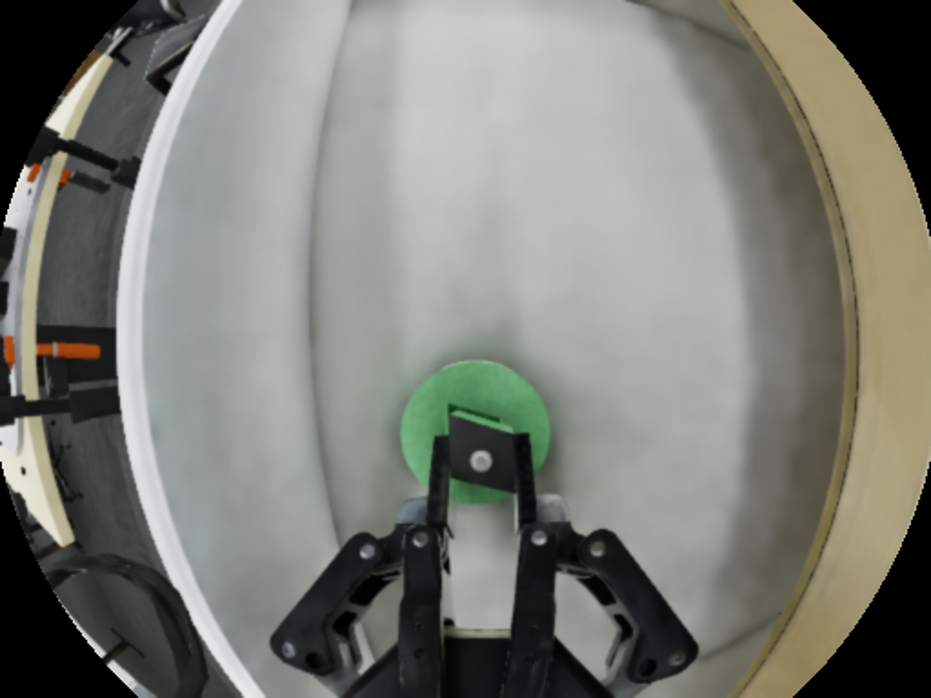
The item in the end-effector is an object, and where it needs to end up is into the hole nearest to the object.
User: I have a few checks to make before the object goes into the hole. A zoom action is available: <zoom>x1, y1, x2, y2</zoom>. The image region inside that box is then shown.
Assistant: <zoom>370, 370, 560, 560</zoom>
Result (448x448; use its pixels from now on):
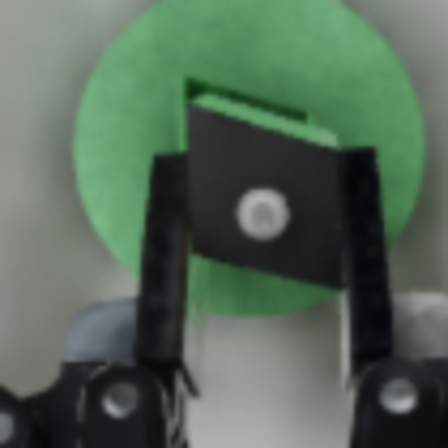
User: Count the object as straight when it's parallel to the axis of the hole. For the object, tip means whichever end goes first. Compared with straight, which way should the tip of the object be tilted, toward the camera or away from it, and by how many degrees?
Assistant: Toward the camera, 8°
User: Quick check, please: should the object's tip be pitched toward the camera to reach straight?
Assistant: Yes
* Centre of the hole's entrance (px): (249,159)
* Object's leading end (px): (273,174)
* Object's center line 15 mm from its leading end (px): (269,189)
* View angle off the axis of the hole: 16°
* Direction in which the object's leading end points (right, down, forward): [0.10, 0.12, 0.99]
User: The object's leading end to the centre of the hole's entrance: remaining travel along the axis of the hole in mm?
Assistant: Hard to tell from this far: about 0 to 13 mm. A closer look would settle it.
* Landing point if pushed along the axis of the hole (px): (271,160)
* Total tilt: 9°
